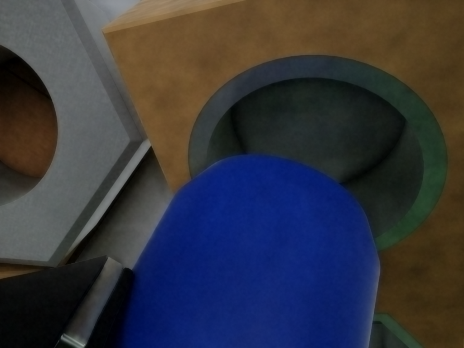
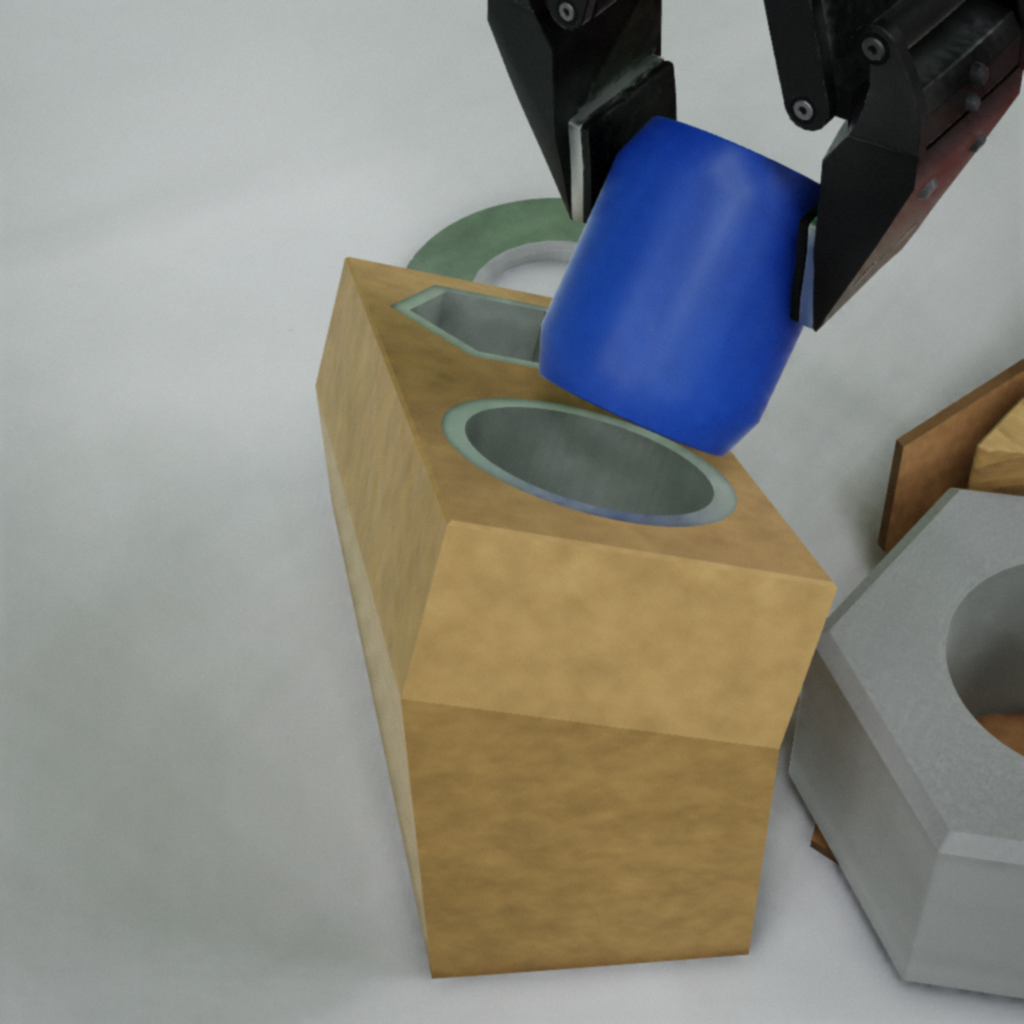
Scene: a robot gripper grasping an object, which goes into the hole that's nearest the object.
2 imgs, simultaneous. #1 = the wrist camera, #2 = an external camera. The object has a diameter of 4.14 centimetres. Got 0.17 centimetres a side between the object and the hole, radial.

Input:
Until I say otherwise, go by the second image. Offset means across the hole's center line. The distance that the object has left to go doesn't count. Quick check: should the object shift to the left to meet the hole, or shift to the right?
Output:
It should shift to the left.
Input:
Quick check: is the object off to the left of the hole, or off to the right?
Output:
It's off to the right.
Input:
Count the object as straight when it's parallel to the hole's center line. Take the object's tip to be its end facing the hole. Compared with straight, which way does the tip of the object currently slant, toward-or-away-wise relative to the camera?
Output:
Toward the camera
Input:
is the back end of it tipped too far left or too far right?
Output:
right
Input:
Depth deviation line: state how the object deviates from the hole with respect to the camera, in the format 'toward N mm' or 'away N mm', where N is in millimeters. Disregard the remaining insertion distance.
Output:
away 5.1 mm
